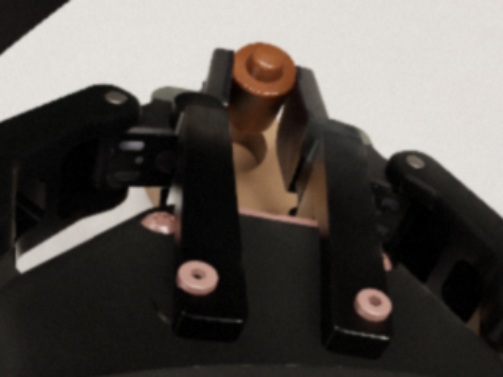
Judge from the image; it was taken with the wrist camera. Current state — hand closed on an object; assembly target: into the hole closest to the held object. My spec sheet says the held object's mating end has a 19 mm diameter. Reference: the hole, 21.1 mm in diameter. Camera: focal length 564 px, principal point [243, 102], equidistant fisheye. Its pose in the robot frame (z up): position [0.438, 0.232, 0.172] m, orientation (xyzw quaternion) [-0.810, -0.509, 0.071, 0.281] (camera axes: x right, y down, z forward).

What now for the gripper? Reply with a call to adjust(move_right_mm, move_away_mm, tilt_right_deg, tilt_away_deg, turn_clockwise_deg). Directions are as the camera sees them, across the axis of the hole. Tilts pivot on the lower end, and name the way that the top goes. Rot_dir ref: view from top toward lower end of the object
adjust(0.1, 0.0, 0, -1, 0)
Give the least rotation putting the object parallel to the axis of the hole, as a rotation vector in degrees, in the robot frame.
[1, 1, 0]
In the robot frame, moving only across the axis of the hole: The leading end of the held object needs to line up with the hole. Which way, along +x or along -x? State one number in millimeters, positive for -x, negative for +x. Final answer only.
-0.1
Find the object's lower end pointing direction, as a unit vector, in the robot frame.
[0.02, -0.01, -1.00]
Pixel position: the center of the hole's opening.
[238, 145]
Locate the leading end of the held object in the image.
[249, 112]
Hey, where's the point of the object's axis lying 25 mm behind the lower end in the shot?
[265, 65]
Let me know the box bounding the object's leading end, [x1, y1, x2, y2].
[223, 90, 275, 134]
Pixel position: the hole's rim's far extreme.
[246, 121]
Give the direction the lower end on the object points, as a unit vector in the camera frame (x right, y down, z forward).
[-0.17, 0.55, 0.82]
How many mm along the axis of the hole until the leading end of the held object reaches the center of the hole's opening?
23.0 mm
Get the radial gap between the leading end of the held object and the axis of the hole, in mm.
0.1 mm
